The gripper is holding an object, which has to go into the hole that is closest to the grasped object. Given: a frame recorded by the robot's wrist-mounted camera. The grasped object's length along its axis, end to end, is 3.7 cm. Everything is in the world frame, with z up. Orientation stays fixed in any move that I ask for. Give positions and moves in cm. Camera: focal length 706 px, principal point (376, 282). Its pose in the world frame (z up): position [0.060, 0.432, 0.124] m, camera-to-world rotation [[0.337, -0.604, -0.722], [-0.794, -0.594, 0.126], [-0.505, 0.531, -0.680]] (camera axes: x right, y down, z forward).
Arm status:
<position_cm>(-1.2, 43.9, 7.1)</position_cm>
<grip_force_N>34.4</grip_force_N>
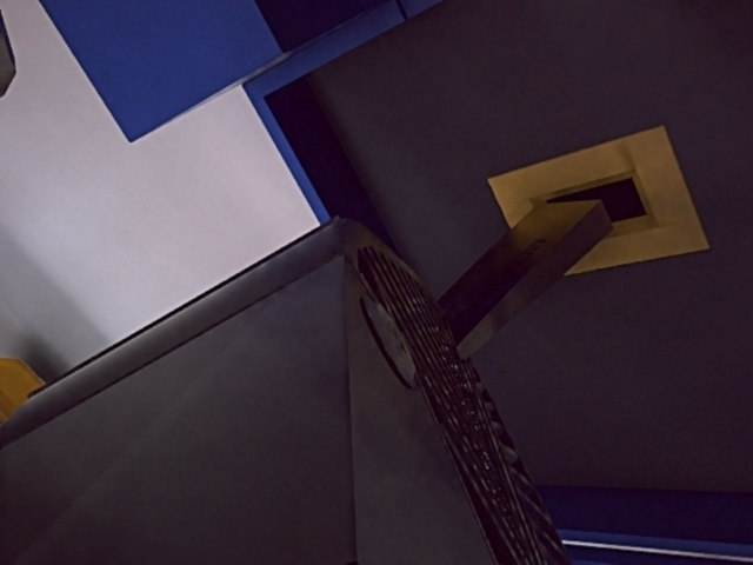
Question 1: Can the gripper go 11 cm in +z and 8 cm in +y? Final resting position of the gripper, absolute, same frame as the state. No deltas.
(-1.2, 51.9, 18.1)
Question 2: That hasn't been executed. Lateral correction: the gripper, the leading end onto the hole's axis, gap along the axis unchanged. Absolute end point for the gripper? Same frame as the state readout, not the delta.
(-1.2, 43.7, 7.1)
